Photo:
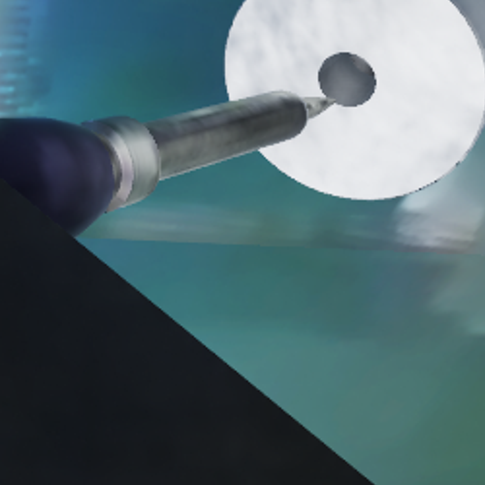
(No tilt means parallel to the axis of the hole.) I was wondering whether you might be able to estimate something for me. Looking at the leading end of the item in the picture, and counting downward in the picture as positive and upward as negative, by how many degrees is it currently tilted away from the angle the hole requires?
+7°
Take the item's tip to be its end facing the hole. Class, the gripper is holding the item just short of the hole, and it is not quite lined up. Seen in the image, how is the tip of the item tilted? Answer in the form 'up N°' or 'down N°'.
down 7°
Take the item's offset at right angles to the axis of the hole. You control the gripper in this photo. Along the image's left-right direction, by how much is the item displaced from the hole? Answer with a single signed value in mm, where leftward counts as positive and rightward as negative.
+1.4 mm
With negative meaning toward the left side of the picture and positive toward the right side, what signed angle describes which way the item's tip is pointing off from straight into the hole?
+12°
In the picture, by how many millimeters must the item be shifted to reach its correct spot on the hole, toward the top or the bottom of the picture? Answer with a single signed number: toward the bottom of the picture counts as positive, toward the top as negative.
-3.9 mm
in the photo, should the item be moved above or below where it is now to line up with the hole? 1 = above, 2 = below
1
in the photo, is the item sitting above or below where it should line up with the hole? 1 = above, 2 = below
2
